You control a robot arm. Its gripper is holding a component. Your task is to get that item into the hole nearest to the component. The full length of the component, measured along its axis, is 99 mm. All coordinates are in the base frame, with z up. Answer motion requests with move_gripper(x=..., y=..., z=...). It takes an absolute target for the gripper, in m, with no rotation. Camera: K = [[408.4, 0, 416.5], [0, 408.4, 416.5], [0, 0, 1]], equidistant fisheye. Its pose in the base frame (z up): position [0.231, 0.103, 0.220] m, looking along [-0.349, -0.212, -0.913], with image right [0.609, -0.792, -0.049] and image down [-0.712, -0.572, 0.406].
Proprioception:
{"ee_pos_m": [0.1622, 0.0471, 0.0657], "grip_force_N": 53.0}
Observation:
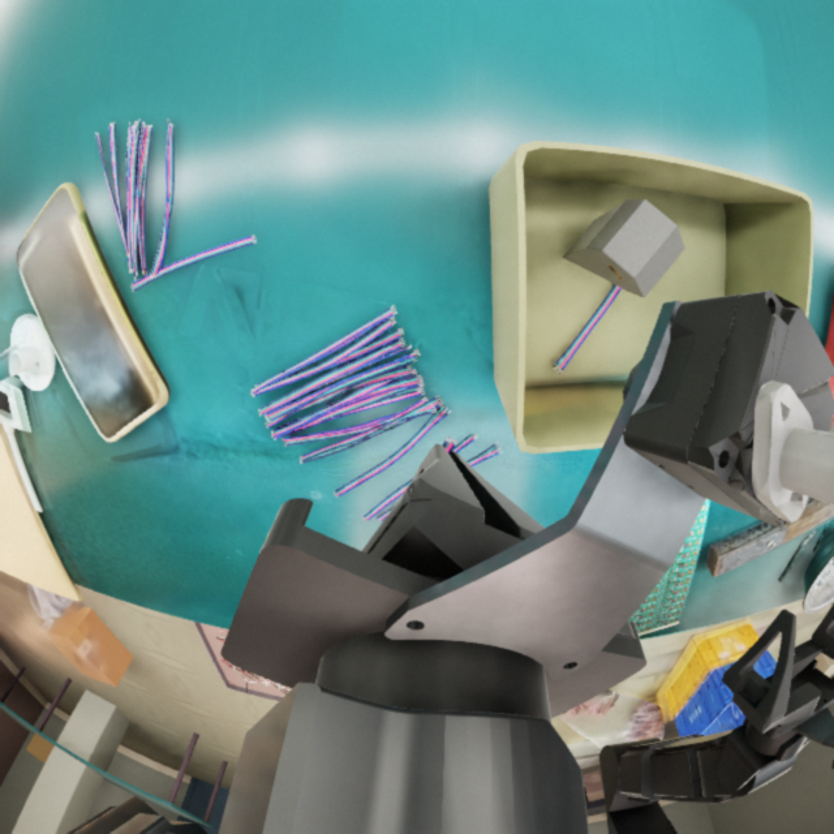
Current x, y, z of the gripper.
[0.1622, 0.0471, 0.0657]
